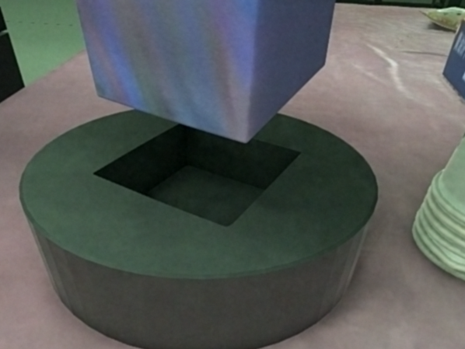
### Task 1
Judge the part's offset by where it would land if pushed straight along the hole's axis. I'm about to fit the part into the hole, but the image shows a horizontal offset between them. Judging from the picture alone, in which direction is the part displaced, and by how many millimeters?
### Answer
Right, 6 mm.

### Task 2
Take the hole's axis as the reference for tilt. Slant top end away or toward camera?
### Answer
away

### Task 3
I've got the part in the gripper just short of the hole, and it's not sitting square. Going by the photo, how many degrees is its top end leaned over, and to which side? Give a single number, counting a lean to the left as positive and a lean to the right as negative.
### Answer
3°

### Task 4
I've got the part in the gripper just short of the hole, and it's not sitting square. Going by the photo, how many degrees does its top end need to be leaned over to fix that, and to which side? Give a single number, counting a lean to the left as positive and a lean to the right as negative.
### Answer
-3°

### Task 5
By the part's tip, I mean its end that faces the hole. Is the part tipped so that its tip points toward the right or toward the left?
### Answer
Its tip points toward the right.
